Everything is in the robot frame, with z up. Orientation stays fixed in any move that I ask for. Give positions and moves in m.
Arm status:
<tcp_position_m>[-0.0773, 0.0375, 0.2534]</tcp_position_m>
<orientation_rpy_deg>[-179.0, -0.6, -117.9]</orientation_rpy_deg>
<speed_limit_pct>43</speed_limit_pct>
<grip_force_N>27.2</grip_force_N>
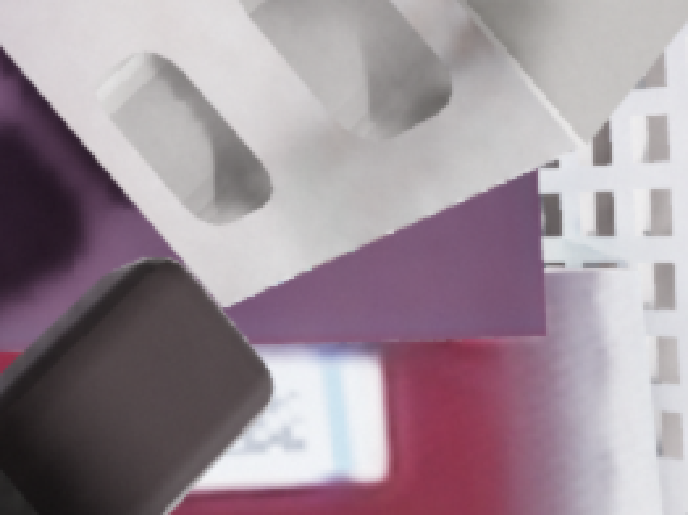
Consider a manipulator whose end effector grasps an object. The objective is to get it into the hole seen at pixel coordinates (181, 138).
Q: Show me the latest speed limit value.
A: 43%

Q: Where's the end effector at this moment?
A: [-0.0773, 0.0375, 0.2534]
